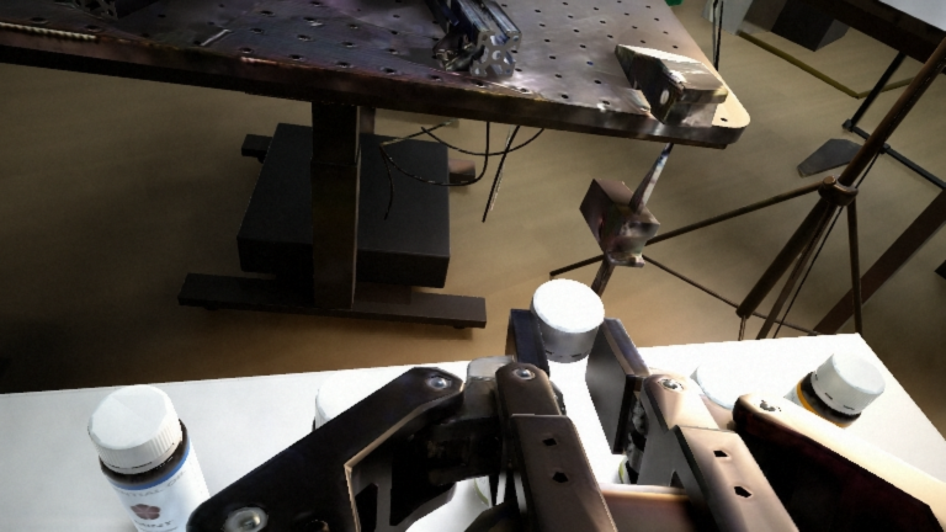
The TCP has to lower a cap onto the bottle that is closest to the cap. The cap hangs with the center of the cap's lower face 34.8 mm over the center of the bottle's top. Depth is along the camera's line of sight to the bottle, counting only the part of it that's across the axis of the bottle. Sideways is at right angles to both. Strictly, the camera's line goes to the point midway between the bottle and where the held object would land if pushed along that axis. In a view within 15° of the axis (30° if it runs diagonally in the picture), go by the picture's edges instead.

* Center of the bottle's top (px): (541, 396)
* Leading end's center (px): (559, 334)
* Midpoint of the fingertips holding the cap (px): (559, 344)
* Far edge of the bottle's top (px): (548, 379)
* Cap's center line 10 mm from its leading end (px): (565, 313)
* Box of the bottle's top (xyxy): [518, 376, 563, 417]
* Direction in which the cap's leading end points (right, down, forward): [-0.09, 0.70, 0.71]
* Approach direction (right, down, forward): [-0.17, 0.70, 0.69]
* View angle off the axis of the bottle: 36 degrees
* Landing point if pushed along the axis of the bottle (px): (531, 397)
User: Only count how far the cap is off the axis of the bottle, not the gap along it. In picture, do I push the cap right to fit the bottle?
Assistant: Yes
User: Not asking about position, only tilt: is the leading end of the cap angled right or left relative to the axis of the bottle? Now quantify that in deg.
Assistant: Right, 4 degrees
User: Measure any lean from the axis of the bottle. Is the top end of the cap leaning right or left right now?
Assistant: Left
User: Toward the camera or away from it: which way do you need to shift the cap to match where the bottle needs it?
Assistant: Away
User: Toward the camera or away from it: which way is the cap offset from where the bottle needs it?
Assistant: Toward
